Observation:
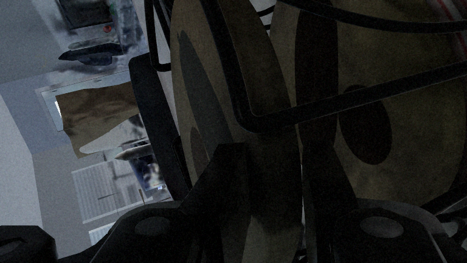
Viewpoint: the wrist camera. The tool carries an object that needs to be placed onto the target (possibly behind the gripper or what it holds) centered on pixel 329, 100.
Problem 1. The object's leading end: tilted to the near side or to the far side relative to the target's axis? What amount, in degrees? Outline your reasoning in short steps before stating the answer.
If it were straight, the object would be seen about 74° from end-on
It's seen about 73° from end-on
Its tail end leans 74 - 73 = 1° to the near side, so its leading end points to the far side
So: far side, 1°
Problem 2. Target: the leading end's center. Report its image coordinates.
[231, 130]
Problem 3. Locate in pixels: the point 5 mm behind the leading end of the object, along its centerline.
[217, 132]
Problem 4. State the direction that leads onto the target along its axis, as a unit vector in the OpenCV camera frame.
[0.91, -0.29, 0.28]
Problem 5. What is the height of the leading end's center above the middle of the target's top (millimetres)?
40.5 mm
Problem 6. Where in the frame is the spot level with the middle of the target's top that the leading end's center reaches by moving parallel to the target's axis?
[329, 98]
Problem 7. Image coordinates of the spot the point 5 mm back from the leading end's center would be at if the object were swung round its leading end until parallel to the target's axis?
[217, 134]
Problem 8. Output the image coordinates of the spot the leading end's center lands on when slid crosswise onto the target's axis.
[231, 132]
